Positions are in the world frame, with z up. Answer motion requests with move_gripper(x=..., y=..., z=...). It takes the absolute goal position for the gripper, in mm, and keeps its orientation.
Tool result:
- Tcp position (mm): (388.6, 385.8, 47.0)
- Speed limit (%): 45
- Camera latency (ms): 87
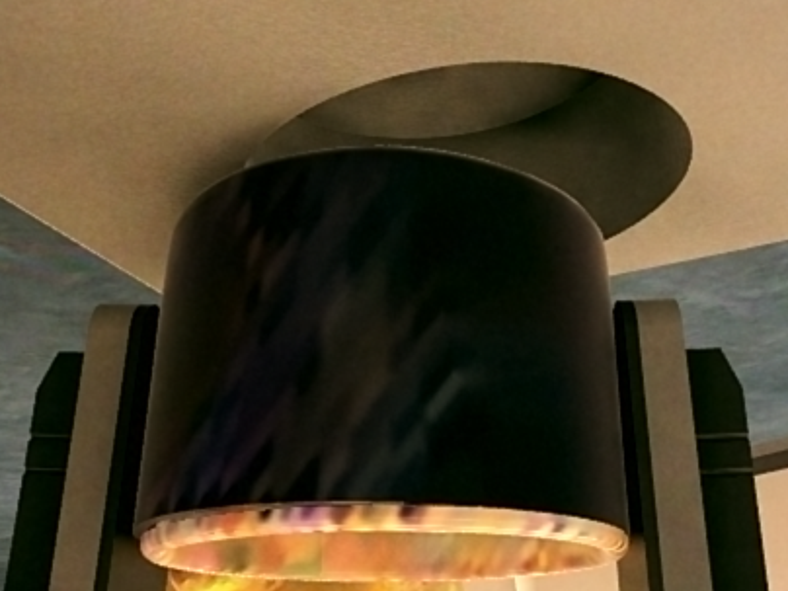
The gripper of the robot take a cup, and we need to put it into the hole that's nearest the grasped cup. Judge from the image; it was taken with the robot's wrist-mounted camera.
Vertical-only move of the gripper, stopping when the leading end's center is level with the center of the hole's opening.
move_gripper(x=388.6, y=385.8, z=42.8)

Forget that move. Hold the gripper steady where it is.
move_gripper(x=388.6, y=385.8, z=47.0)
